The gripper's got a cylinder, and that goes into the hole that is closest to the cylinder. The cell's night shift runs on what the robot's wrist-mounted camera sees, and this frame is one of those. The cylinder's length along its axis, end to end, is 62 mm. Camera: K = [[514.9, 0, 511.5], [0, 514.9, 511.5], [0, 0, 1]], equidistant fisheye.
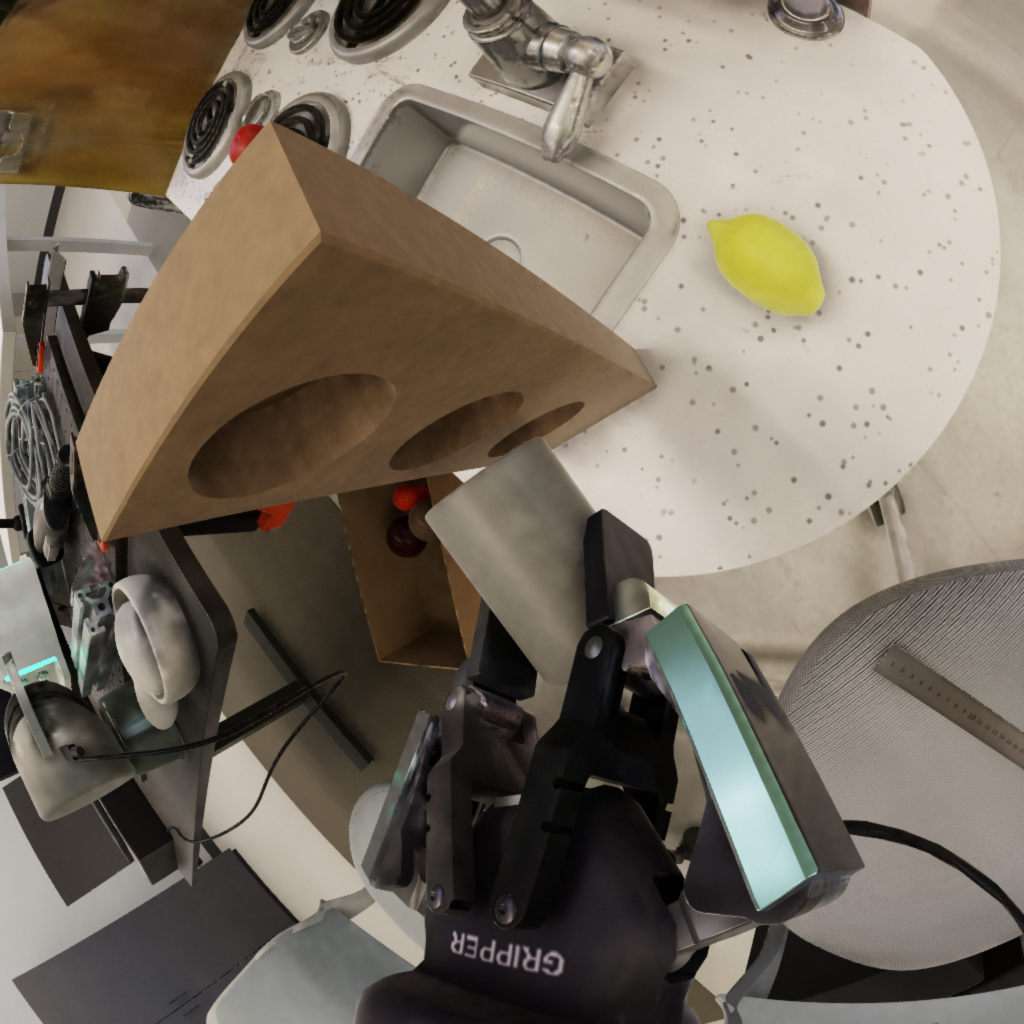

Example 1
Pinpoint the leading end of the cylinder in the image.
[481, 475]
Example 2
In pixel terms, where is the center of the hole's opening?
[457, 433]
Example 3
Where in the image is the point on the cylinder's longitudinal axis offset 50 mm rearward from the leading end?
[578, 610]
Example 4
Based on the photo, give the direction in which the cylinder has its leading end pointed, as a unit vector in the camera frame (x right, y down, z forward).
[-0.58, -0.81, -0.01]
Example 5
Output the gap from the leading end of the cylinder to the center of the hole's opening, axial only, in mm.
13.6 mm
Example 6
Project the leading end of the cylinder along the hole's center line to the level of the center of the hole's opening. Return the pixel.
[461, 436]
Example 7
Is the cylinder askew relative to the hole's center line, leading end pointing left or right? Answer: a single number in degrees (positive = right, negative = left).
-7.9
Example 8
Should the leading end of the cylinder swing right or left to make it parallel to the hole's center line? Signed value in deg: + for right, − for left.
7.9
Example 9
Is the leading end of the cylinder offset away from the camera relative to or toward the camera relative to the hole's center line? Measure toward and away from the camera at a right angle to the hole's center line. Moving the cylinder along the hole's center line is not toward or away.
away
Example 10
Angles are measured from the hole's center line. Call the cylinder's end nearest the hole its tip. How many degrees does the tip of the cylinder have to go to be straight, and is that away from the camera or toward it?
3.5°, away from the camera
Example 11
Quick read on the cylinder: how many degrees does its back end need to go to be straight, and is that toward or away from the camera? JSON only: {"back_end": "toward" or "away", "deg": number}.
{"back_end": "toward", "deg": 3.5}
